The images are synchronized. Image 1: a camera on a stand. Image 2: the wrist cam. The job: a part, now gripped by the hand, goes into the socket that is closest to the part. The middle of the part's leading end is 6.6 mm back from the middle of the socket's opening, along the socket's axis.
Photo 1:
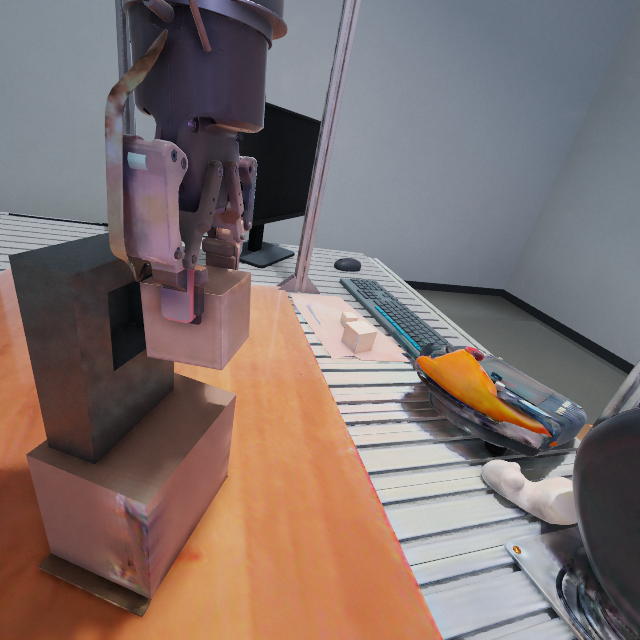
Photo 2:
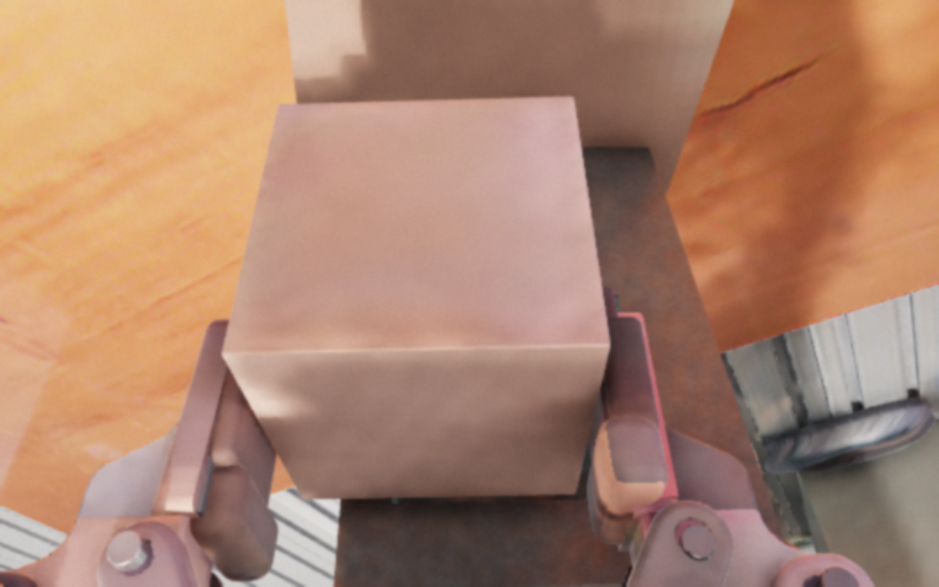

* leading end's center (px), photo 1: [166, 306]
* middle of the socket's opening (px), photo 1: [141, 316]
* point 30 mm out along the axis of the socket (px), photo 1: [178, 327]
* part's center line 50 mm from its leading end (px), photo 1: [226, 317]
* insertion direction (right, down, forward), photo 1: [-0.95, -0.27, 0.12]
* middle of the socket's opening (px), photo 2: [518, 386]
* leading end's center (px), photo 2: [440, 378]
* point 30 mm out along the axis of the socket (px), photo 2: [530, 306]
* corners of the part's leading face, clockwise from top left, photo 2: [330, 283], [554, 278], [576, 495], [301, 500]
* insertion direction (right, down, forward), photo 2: [-0.04, 0.67, 0.74]
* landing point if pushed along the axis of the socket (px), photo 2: [440, 394]
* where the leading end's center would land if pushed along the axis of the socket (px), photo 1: [158, 304]
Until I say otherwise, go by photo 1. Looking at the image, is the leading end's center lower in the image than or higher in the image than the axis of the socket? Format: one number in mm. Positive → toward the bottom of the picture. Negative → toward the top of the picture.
-12
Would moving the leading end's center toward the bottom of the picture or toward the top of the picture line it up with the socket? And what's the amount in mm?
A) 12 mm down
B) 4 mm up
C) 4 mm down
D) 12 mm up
A
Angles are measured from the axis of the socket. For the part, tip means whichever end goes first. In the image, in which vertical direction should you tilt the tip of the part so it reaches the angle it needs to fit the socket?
Up
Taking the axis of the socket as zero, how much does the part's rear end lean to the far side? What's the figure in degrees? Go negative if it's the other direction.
1
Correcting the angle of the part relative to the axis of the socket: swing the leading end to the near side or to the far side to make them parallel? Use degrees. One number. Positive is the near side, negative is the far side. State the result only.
-1
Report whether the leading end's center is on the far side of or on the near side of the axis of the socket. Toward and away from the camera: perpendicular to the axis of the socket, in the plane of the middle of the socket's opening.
far side
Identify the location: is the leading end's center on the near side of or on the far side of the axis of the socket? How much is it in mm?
far side, 15 mm
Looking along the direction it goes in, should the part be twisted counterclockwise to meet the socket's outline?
Yes.
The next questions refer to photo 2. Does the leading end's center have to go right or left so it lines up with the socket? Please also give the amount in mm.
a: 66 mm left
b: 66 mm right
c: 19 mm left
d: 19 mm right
d
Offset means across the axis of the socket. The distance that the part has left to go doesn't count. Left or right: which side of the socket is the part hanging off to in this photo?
left
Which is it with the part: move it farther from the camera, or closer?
Move it farther from the camera, 5 mm.
